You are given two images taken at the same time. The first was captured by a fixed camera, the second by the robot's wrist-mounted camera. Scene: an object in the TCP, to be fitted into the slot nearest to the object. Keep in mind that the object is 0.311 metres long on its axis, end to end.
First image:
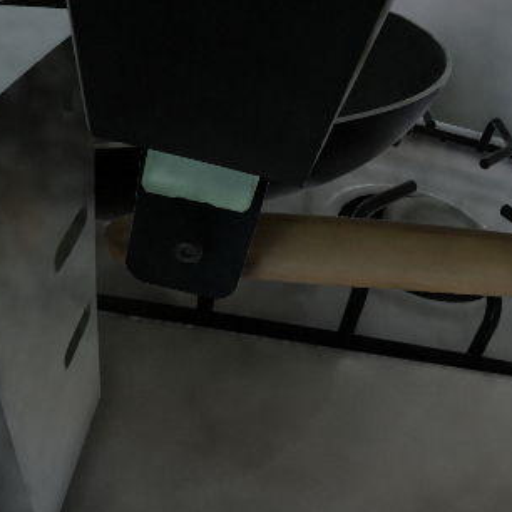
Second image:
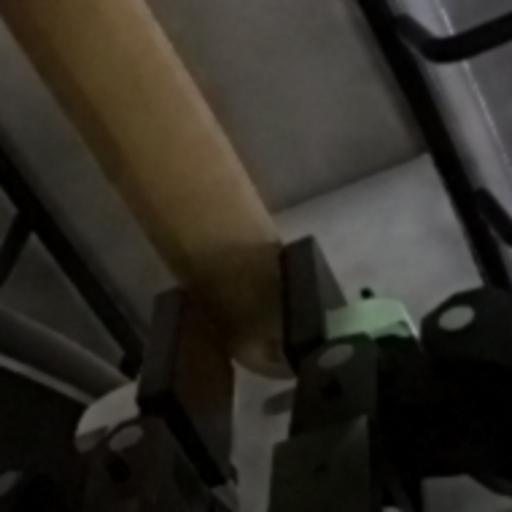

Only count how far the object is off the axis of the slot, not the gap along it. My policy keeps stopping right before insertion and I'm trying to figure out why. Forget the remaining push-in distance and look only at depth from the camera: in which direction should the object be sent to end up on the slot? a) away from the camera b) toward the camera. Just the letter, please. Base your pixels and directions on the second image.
a
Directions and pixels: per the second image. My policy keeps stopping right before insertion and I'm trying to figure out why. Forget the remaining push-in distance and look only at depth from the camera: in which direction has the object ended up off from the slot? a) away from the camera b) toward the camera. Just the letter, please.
b
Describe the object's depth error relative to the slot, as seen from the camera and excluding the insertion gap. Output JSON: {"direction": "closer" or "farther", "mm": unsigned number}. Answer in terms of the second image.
{"direction": "closer", "mm": 1.8}
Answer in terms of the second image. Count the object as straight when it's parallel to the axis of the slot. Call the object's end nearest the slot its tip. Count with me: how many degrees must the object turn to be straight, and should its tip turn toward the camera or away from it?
10 degrees, toward the camera.
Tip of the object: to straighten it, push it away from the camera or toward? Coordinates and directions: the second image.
Toward
